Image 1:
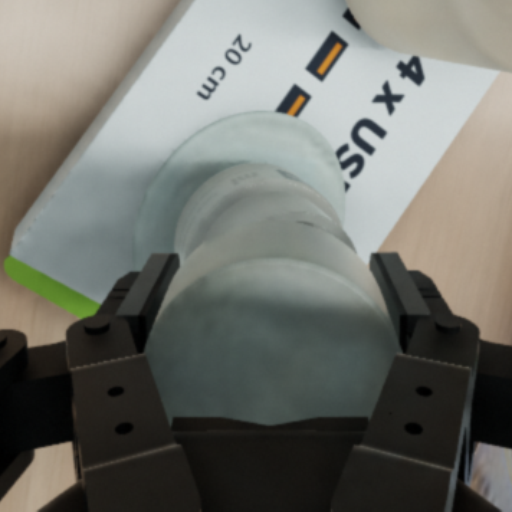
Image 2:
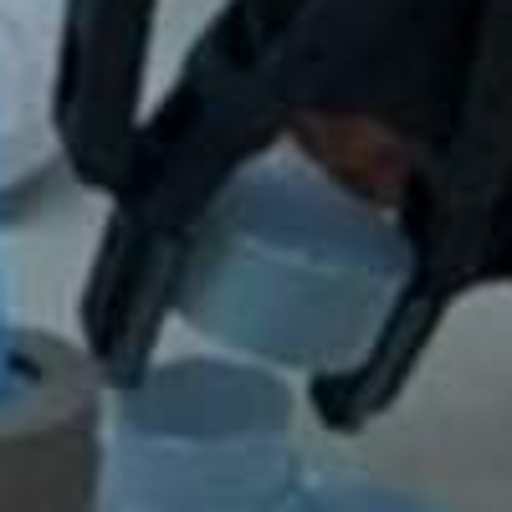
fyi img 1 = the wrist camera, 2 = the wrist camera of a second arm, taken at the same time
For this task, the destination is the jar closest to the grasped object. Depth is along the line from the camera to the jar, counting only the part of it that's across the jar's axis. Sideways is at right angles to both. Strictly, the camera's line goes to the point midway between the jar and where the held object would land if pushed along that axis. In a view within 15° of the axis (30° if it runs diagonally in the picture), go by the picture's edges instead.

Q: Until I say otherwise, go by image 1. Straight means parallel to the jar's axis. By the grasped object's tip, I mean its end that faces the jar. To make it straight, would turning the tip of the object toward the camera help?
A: Yes
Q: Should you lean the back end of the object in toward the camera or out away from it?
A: away
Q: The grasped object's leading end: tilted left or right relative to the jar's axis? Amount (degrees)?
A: 15° right
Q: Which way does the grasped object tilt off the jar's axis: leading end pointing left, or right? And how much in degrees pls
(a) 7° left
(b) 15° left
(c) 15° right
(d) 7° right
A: c
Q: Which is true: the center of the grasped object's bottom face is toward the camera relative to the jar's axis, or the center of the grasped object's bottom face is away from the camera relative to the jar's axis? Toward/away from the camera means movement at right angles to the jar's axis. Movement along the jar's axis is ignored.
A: toward
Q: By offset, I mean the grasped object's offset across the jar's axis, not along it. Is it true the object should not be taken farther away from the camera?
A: No
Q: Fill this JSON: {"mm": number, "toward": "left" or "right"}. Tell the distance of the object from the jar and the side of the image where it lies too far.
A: {"mm": 8.8, "toward": "left"}
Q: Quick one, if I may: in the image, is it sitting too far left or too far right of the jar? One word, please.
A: left
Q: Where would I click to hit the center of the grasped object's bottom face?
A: (273,328)
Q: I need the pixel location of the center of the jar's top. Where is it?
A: (288,287)
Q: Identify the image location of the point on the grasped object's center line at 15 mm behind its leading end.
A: (273,364)
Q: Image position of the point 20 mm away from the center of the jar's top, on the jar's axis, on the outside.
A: (316,323)
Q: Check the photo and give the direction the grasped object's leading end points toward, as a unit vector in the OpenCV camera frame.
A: [0.01, -0.14, 0.99]
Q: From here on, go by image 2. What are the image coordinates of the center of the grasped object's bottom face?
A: (260,309)
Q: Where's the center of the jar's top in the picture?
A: (200,398)
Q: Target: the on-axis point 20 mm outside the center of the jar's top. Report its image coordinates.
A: (206,320)
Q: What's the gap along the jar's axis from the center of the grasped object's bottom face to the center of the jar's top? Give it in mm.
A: 22.6 mm
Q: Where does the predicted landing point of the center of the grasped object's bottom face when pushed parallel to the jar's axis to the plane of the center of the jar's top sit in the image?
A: (251,397)
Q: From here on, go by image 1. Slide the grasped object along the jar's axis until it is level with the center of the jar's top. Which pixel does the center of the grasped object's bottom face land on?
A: (247,286)
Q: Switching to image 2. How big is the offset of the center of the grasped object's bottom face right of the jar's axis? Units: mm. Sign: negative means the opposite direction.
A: 11.9
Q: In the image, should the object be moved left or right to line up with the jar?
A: Left
